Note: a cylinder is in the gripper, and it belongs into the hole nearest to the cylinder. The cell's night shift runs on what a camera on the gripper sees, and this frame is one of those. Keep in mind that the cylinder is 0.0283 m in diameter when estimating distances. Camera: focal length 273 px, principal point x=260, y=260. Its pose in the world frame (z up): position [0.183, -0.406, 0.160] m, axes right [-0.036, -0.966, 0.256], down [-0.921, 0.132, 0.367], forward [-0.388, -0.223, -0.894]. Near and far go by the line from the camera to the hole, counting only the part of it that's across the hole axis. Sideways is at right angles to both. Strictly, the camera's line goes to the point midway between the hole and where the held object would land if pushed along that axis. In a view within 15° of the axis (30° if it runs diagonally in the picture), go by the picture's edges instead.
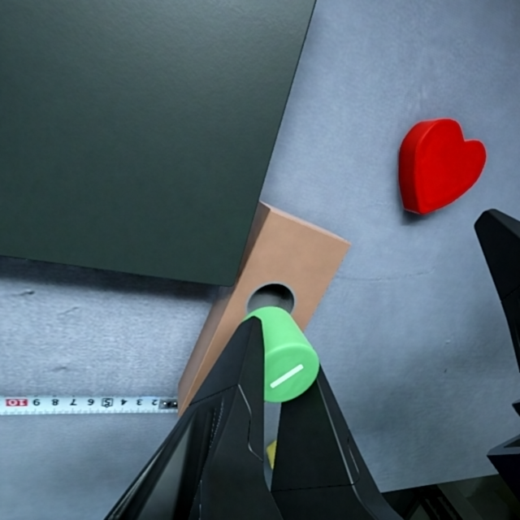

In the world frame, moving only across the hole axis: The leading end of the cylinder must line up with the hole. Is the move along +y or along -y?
-y

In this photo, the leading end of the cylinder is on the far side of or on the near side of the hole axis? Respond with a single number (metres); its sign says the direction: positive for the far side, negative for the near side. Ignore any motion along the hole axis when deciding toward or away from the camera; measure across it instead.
-0.0103

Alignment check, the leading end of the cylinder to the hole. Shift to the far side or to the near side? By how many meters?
0.0103 m to the far side

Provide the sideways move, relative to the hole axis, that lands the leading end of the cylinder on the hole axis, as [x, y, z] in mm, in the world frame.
[-6.3, -12.3, 0.0]

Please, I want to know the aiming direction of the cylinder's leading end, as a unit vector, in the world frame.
[0.00, 0.02, -1.00]

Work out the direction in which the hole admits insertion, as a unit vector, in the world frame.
[0.00, 0.00, -1.00]

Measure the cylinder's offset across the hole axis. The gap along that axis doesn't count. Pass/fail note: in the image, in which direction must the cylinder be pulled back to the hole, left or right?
Right

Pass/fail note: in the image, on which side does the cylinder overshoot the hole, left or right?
Left

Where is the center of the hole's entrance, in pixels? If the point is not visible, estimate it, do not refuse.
x=271, y=305

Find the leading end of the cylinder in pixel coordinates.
x=264, y=331

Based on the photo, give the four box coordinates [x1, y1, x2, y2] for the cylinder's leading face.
[235, 305, 292, 355]

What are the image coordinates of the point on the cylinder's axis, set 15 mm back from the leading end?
x=275, y=352

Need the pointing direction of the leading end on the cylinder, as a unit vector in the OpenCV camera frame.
[-0.28, -0.36, 0.89]

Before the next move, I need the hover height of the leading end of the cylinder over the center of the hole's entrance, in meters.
0.0303

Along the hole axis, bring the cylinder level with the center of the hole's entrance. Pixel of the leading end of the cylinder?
x=250, y=299

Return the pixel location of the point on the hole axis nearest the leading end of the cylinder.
x=289, y=337
